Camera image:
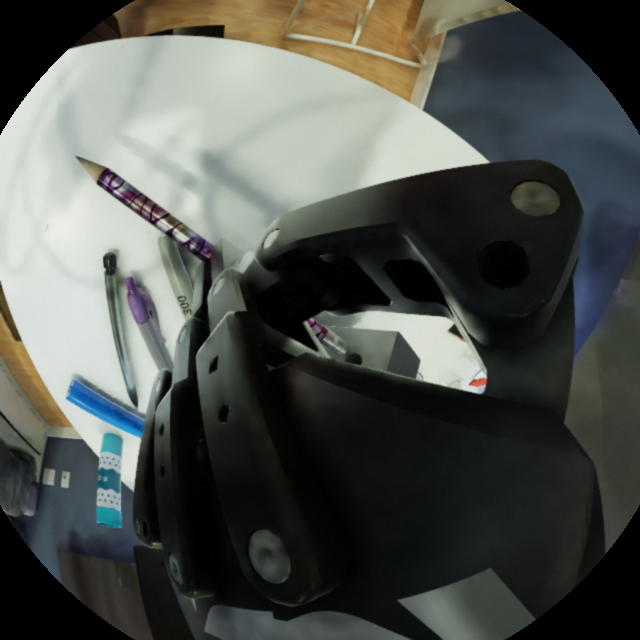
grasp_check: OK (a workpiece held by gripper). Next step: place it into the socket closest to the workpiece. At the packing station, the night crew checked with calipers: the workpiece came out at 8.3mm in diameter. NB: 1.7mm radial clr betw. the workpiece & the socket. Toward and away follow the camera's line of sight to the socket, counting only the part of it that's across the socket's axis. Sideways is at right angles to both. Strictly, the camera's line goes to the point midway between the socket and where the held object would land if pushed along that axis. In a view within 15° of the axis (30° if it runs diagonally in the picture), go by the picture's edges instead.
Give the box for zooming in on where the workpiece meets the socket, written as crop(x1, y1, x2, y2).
crop(290, 300, 390, 400)
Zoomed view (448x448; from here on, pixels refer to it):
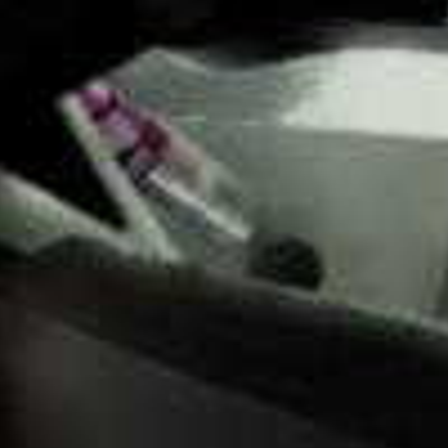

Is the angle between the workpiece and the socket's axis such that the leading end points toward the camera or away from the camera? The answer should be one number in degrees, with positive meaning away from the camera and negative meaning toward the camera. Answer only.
-7

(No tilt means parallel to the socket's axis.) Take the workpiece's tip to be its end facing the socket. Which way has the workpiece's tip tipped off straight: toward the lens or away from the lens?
Toward the lens, by 7°.

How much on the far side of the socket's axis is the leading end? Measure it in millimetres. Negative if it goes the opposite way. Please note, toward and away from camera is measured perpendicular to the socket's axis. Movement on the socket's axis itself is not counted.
8

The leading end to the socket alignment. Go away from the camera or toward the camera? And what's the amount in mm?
8 mm toward

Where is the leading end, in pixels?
(240, 220)

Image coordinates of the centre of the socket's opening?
(280, 281)

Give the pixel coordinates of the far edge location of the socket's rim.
(251, 259)

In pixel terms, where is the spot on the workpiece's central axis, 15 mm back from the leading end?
(163, 167)

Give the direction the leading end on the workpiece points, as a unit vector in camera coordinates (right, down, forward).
[0.66, 0.49, 0.56]

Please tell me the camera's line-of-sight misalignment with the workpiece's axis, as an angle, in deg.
48

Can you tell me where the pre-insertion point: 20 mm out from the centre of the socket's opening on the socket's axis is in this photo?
(192, 217)

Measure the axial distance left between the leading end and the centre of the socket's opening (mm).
3

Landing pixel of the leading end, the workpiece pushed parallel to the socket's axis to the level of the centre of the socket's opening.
(253, 230)
